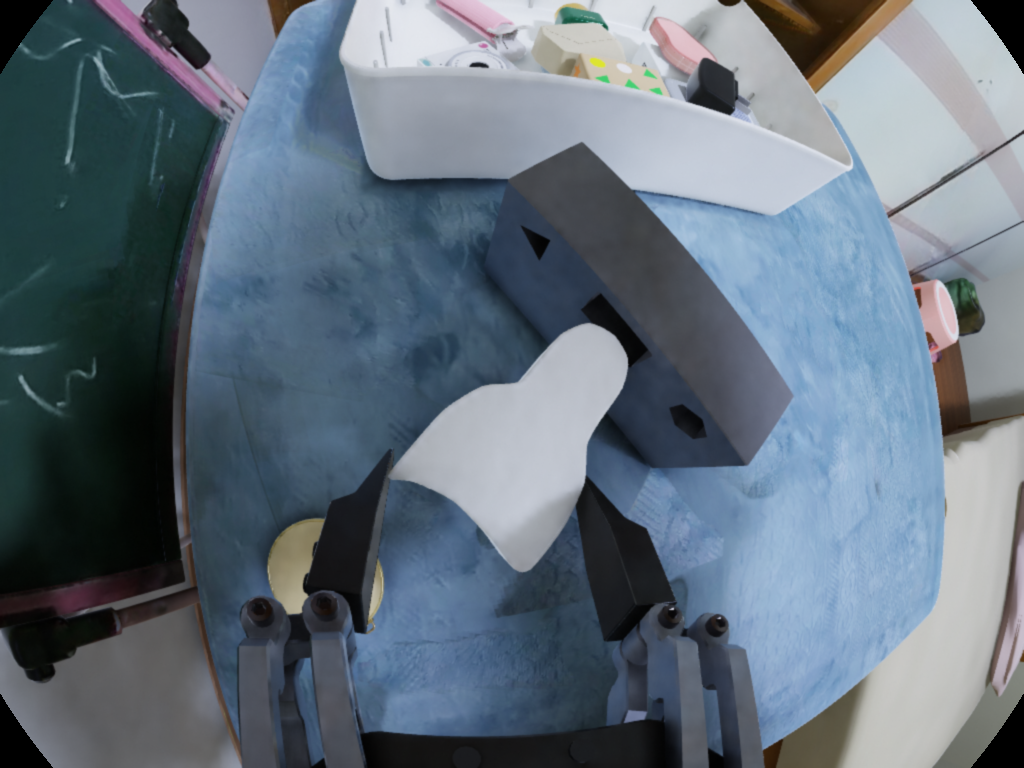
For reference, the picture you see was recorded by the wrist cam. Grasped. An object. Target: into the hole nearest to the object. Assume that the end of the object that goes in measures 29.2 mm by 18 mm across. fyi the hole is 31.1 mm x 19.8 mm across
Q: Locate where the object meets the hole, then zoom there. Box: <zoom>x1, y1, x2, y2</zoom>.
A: <zoom>330, 210, 730, 610</zoom>
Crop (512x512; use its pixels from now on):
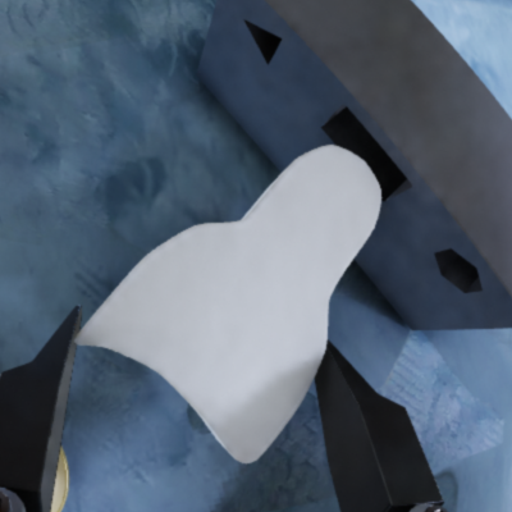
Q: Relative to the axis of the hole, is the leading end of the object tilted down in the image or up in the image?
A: Up
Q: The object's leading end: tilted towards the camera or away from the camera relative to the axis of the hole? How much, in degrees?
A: Away, 2°
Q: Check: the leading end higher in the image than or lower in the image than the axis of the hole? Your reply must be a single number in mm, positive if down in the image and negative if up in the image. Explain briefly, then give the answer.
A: Leading end at (351, 168), hole at (365, 155)
Gap along the axis ≈ 6.8 mm
Pushed straight in, it lands at (366, 155)
Its miss has a component of 0.7 px down in the image
Scale that way ≈ 3.33 px/mm
Offset = 0.7 / 3.33 = 0.2 mm
Final answer: 0.2
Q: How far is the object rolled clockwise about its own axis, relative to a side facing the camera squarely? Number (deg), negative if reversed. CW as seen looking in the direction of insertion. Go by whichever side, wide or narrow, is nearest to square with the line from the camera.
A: 7
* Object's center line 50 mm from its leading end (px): (245, 298)
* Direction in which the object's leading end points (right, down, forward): [0.63, -0.72, 0.30]
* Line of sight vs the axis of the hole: 59°
